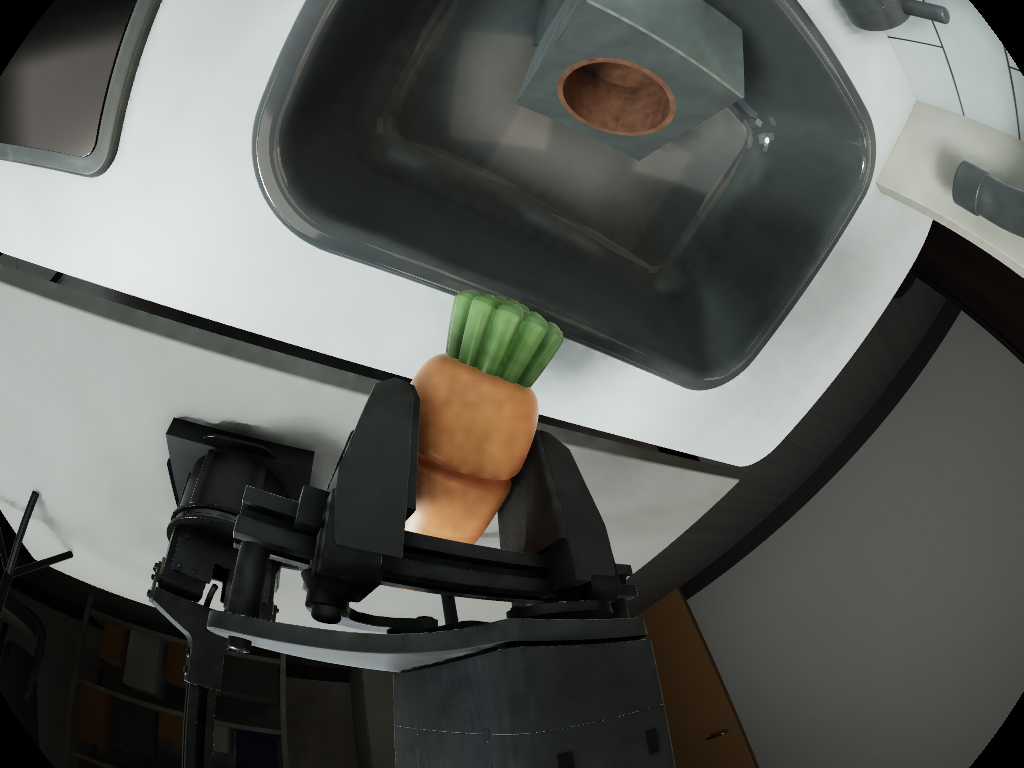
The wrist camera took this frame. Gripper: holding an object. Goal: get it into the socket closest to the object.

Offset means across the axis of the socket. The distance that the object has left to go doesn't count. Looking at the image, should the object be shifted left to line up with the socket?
No
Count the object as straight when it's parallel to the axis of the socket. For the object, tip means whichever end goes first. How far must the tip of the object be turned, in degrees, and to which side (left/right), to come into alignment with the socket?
8 degrees, left
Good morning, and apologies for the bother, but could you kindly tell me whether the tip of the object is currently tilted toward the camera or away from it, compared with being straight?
Toward
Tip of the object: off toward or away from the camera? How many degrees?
Toward, 3°
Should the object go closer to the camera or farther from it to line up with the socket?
Farther
